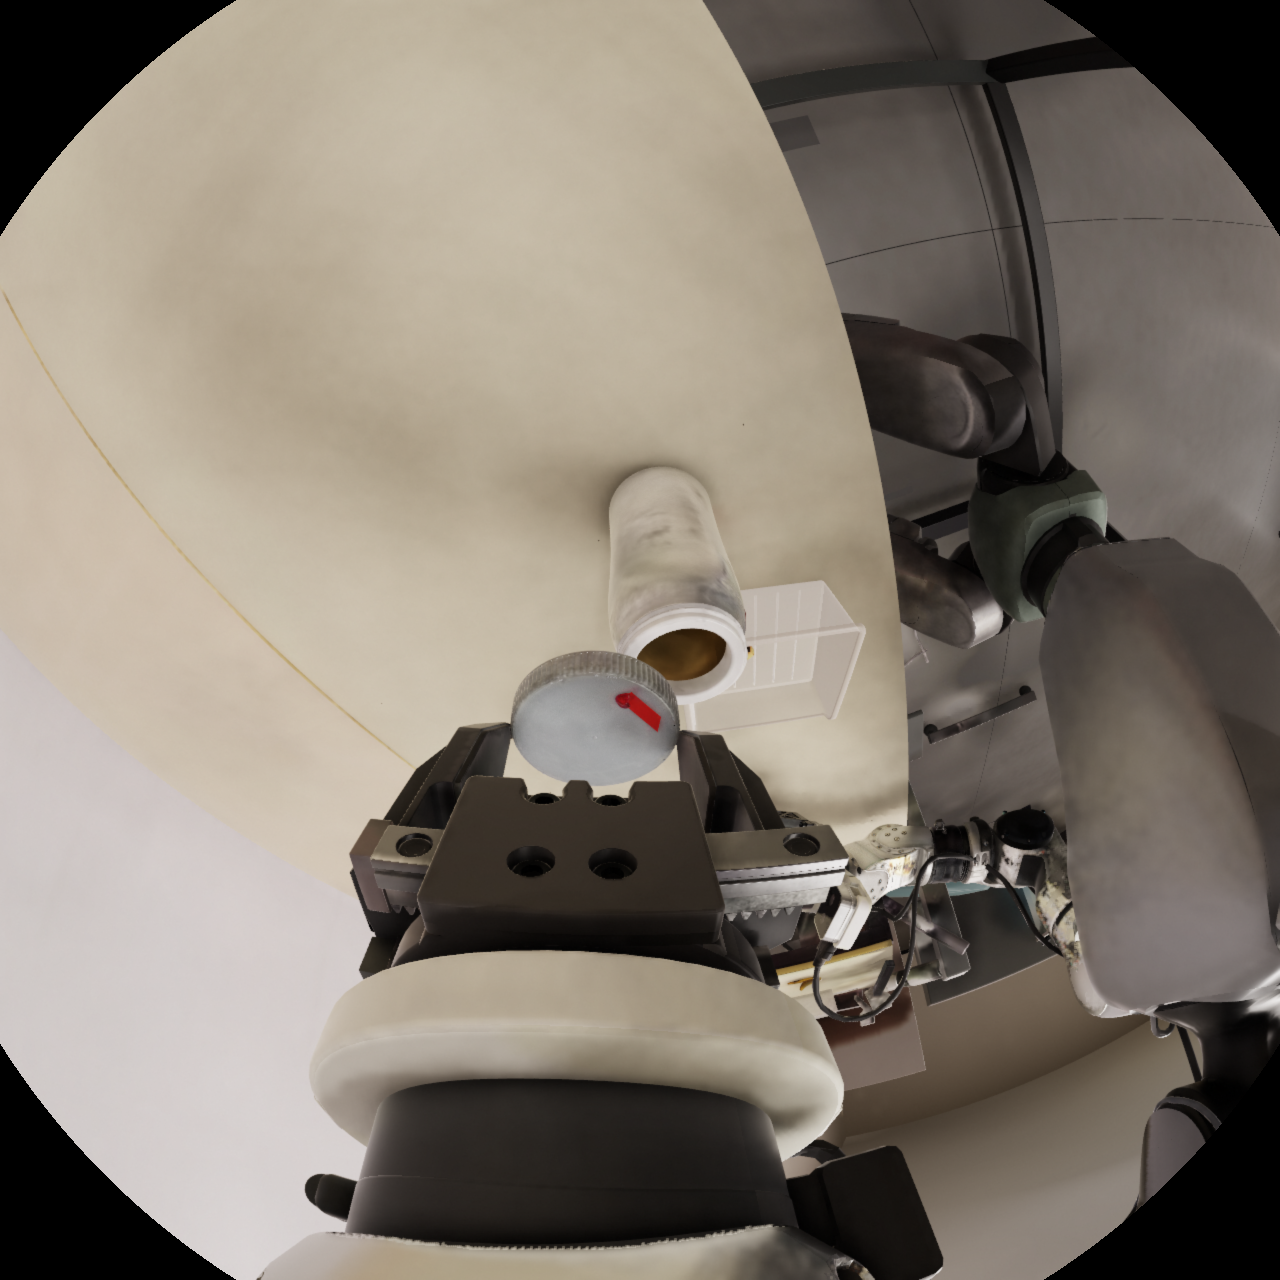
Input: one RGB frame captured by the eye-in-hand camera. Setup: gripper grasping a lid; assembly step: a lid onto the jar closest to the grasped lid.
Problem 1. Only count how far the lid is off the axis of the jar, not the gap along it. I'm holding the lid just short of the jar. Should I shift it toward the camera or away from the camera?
I should shift it away from the camera.

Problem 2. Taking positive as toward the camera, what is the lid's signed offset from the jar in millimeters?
+5.3 mm

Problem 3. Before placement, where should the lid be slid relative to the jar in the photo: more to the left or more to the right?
It should be slid more to the right.

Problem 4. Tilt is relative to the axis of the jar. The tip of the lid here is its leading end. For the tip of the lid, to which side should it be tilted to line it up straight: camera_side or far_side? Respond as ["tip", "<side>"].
["tip", "camera_side"]

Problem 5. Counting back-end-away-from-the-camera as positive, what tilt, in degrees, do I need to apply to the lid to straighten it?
6 degrees

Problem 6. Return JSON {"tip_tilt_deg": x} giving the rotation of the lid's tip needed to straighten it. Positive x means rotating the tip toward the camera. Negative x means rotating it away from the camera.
{"tip_tilt_deg": 6}
